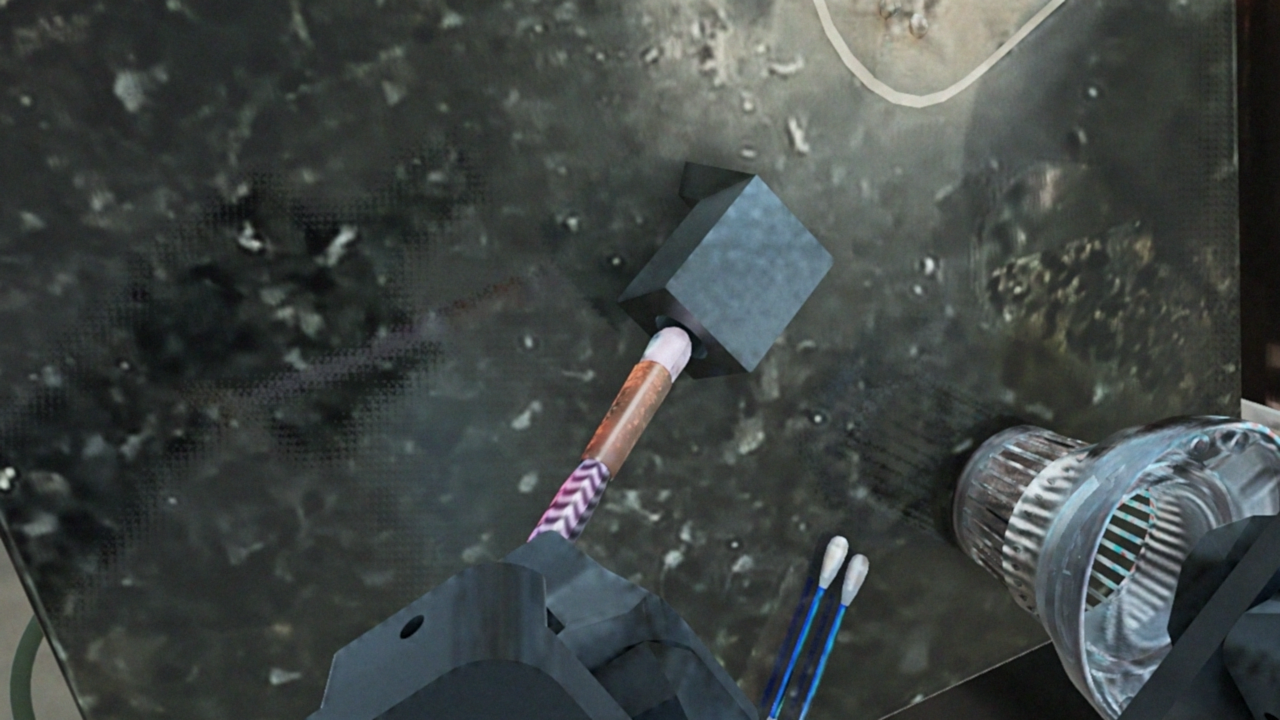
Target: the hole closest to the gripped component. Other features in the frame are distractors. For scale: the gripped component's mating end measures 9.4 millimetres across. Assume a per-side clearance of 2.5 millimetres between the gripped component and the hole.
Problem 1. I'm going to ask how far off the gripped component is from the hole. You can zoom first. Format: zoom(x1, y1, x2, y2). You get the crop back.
zoom(570, 240, 770, 440)
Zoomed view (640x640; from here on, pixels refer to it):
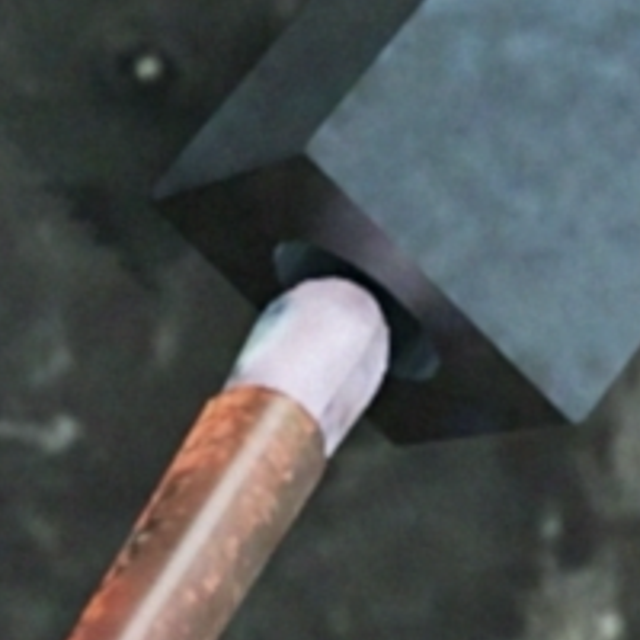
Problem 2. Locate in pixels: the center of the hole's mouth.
[355, 311]
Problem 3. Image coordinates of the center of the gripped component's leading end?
[350, 301]
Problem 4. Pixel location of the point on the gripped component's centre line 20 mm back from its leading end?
[244, 473]
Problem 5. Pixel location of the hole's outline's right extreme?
[435, 374]
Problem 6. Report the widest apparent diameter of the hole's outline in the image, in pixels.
202 px
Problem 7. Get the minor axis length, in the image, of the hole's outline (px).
75 px
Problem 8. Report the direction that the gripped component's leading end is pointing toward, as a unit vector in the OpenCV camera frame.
[0.39, -0.60, 0.70]
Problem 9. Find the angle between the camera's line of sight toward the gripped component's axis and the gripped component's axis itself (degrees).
43°
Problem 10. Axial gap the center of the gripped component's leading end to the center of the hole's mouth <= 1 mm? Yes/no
Yes
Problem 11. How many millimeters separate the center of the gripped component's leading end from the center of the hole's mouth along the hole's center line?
0.8 mm
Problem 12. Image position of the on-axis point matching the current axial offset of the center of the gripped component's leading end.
[348, 320]
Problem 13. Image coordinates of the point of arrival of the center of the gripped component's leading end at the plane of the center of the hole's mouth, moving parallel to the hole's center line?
[357, 292]
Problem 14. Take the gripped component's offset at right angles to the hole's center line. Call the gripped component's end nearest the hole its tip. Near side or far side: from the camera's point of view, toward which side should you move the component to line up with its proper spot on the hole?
Far side
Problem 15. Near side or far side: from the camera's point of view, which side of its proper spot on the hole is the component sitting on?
Near side
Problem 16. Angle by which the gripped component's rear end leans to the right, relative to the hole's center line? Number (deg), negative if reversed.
5
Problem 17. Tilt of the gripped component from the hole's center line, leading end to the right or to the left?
Left
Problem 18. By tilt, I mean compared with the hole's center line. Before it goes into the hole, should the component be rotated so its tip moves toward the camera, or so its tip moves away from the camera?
It should be rotated so its tip moves toward the camera.
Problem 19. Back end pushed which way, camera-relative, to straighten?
Away from the camera.
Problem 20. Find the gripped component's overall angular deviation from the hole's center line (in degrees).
25°
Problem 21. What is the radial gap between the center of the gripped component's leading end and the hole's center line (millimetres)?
3.2 mm
